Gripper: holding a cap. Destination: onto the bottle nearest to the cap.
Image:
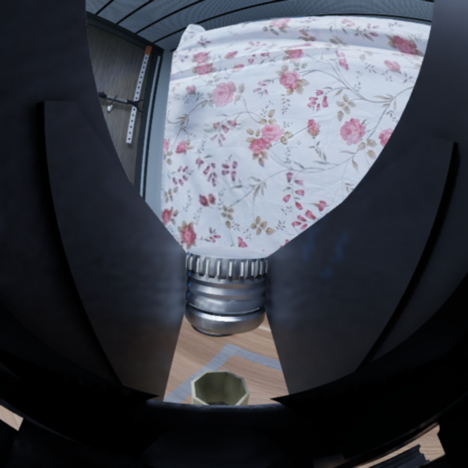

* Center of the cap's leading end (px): (224, 317)
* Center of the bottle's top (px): (219, 388)
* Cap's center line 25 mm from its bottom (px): (227, 259)
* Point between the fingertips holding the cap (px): (223, 270)
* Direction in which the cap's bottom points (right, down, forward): [-0.06, 1.00, 0.05]
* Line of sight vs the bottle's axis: 43°
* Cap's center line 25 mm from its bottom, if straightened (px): (228, 261)
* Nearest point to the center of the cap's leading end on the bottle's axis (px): (224, 326)
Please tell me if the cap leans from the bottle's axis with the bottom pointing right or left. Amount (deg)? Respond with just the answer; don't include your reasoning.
Right, 1°
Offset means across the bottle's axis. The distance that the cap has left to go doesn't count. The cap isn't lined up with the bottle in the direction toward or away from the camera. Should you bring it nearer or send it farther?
Nearer
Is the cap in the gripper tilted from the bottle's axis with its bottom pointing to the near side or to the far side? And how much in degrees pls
Near side, 7°
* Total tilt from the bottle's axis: 7°
